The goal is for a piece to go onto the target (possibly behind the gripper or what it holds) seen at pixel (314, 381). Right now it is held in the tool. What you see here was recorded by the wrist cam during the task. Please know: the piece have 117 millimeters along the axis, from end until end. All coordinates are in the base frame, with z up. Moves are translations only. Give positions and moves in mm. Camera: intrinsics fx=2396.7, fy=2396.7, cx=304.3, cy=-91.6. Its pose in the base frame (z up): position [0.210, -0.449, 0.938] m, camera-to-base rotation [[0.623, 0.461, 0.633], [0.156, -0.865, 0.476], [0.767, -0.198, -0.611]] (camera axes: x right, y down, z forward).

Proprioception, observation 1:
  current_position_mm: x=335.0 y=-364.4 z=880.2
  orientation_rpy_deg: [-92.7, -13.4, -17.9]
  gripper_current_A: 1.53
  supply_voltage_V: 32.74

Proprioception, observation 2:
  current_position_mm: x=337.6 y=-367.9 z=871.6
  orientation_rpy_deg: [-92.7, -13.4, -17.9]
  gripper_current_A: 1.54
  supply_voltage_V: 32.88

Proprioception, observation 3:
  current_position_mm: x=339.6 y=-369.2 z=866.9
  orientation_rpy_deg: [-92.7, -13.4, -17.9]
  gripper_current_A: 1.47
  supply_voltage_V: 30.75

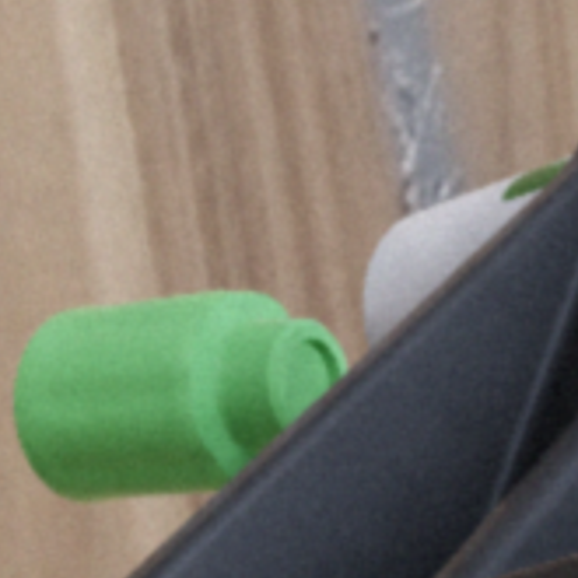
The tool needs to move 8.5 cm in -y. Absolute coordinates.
x=339.6 y=-454.2 z=866.9

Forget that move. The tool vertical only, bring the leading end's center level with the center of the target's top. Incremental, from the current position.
x=0.0 y=0.0 z=-23.4

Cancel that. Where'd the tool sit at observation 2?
x=337.6 y=-367.9 z=871.6

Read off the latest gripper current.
1.47 A

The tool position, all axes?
x=339.6 y=-369.2 z=866.9
